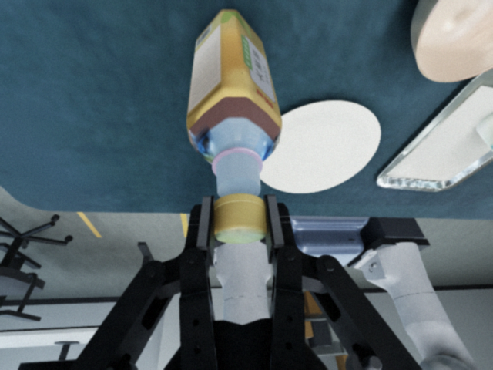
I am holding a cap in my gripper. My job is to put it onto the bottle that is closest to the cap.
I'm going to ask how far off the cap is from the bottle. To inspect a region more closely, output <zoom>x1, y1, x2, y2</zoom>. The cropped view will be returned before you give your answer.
<zoom>180, 140, 280, 240</zoom>
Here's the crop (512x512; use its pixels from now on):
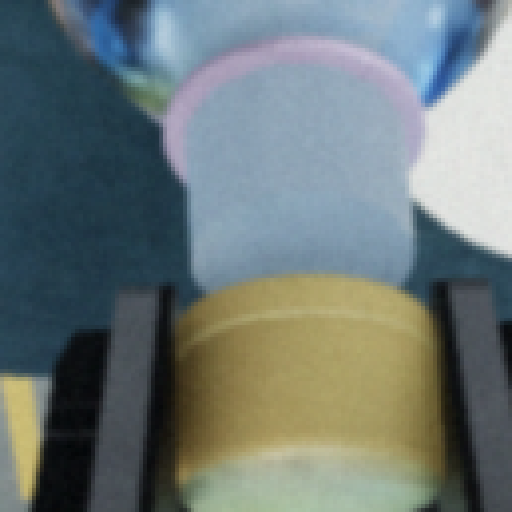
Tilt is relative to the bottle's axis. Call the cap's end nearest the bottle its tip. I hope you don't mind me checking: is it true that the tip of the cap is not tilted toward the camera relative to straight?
No
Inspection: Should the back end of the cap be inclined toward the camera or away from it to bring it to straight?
The back end should be inclined 8° toward the camera.
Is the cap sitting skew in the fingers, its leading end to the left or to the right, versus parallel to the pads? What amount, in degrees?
Left, 1 degree
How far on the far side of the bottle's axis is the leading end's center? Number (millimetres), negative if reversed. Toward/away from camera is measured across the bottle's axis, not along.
9
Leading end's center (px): (304, 332)
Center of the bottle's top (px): (303, 261)
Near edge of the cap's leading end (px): (300, 272)
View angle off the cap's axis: 65 degrees
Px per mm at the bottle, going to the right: 8.3
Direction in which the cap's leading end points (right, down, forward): [-0.05, -0.87, 0.50]
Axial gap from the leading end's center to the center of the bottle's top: 4 mm
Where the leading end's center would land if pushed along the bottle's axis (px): (302, 304)
